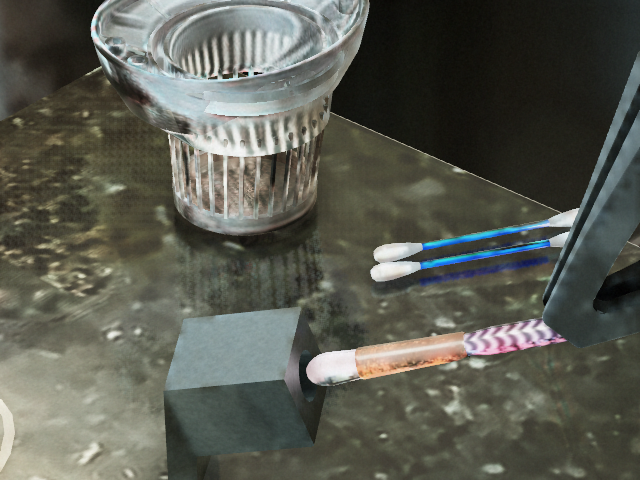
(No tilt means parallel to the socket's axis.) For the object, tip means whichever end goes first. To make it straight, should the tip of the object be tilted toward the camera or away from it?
The tip should be tilted 4° away from the camera.
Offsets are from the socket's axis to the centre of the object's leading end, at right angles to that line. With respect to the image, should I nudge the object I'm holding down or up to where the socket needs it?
down
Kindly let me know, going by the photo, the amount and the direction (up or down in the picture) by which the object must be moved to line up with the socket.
Down, 0.8 mm
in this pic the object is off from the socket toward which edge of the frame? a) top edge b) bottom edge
a
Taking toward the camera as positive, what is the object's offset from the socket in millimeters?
3.1 mm
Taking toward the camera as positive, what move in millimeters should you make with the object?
-3.1 mm
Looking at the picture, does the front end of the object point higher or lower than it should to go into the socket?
lower
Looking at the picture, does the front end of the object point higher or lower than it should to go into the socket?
lower
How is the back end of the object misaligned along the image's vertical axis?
Tilted up
